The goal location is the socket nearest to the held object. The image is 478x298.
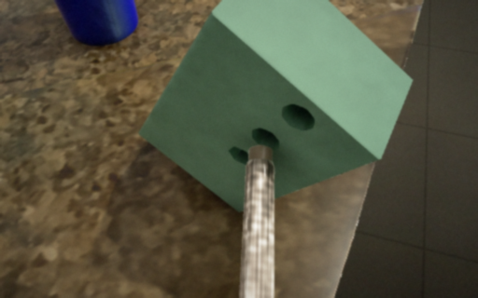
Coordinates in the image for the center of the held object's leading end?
(260, 147)
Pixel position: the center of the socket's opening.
(265, 139)
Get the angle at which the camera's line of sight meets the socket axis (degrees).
56.8°
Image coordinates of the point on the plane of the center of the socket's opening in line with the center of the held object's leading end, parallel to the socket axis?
(264, 141)
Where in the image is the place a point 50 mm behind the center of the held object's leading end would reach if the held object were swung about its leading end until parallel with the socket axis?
(184, 268)
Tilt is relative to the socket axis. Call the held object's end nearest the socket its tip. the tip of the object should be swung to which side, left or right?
right
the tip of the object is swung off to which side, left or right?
left
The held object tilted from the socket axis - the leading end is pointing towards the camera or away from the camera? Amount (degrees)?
Towards, 7.1°
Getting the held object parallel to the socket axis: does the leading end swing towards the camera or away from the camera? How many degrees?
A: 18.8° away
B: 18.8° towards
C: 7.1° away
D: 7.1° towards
C
